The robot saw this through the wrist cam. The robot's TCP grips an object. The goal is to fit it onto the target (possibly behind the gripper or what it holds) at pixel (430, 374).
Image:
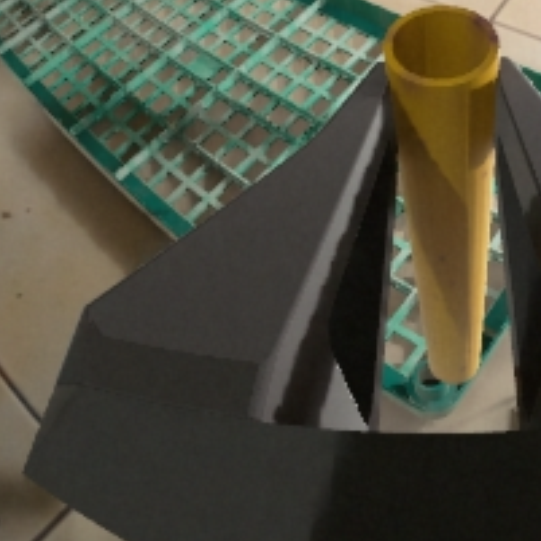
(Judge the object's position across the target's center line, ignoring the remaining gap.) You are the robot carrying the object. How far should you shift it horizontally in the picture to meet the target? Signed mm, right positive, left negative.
-10 mm

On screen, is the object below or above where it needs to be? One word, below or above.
below

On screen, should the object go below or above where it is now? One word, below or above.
above

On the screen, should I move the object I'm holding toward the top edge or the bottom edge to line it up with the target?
top
